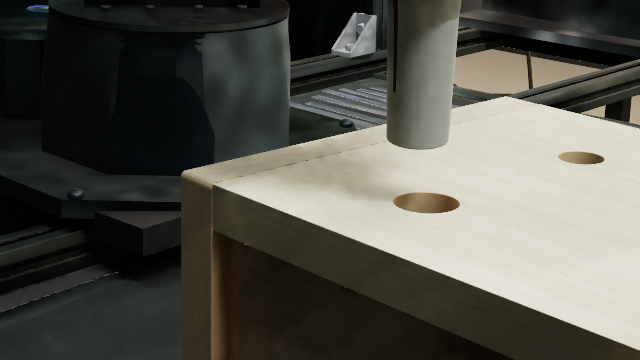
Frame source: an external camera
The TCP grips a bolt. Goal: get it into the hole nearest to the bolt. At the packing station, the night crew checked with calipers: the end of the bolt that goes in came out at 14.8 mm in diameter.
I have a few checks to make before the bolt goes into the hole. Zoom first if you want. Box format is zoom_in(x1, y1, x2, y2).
zoom_in(230, 0, 580, 350)
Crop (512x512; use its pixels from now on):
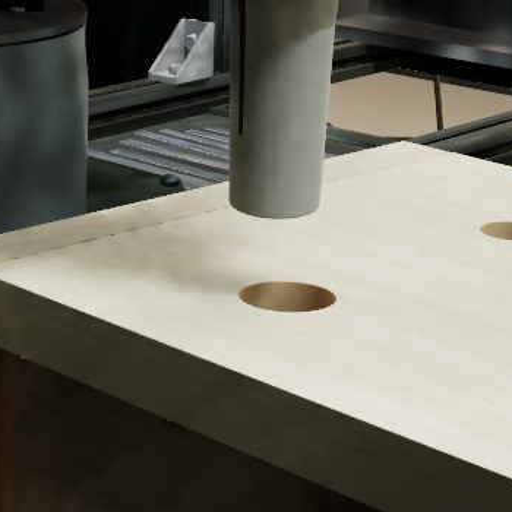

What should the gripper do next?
Swing the bolt's top 4.7° away from the camera, pivoting on its leading end. Move the bolt 2.7 mm right. Then guide it straight in.
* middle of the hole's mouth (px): (287, 296)
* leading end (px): (274, 203)
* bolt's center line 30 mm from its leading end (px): (282, 18)
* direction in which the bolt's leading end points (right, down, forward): [-0.02, 0.92, 0.38]

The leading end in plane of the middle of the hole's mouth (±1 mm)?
no
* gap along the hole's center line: 15.4 mm
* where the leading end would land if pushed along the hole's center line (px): (270, 295)
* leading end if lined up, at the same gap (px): (291, 204)
